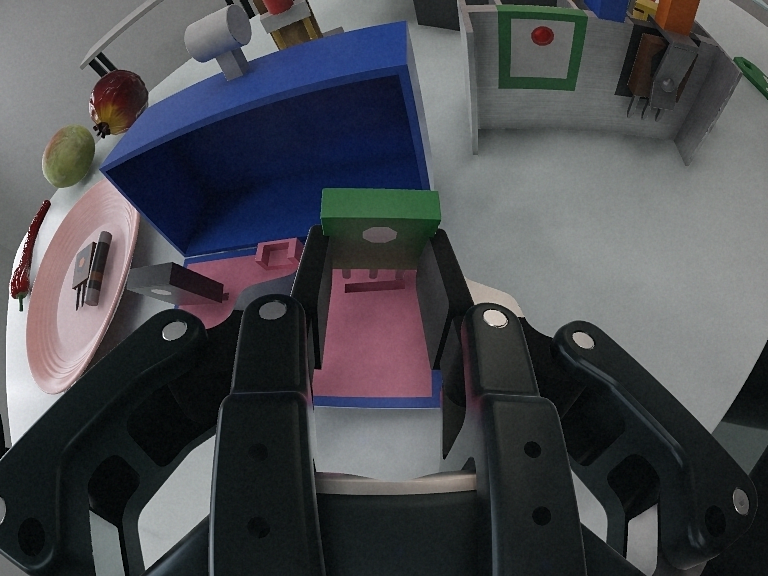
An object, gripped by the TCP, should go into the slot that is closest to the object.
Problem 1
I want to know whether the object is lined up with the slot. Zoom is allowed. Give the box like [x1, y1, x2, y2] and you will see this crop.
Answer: [250, 140, 490, 380]
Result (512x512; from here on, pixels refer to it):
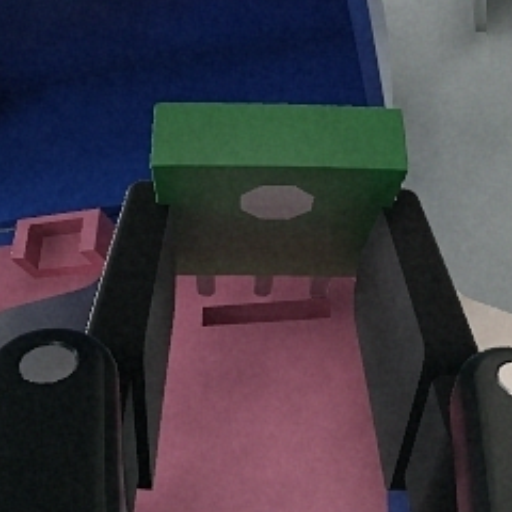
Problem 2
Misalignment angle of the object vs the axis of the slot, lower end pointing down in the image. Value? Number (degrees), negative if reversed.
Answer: -2
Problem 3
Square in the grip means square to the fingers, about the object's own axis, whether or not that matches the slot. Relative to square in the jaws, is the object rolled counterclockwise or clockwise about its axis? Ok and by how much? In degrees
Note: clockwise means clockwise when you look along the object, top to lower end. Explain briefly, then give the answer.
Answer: Across its lower end, its midline runs from (202, 294) to (320, 294)
Square in the fingers, that would run from (202, 292) to (320, 296)
So it's rolled about 2° counterclockwise
Final answer: 2° counterclockwise
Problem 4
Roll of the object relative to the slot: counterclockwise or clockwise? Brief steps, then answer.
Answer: Across its lower end, its midline runs from (202, 294) to (320, 294)
Matched to the slot, that would run from (202, 292) to (320, 296)
So it's rolled about 2° counterclockwise
Final answer: Counterclockwise
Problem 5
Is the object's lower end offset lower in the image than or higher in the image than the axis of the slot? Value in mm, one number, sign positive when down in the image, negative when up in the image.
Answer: -2.2
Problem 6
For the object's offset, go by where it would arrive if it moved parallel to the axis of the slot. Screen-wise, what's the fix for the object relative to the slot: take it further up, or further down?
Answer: Take it further down on the screen.
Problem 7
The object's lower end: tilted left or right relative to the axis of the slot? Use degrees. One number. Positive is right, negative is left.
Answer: -17
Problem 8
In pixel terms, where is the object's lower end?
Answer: (261, 294)
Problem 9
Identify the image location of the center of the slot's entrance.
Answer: (265, 312)
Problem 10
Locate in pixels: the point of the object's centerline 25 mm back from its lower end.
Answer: (268, 237)
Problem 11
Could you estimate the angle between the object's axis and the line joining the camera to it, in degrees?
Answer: 21
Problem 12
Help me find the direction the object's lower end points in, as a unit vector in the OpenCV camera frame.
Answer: [-0.07, 0.32, 0.94]
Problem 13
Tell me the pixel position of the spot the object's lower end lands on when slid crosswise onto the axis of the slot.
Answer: (260, 305)
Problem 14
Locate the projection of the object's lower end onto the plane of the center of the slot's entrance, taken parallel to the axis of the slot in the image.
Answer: (266, 301)
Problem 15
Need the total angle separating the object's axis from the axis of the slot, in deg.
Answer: 17
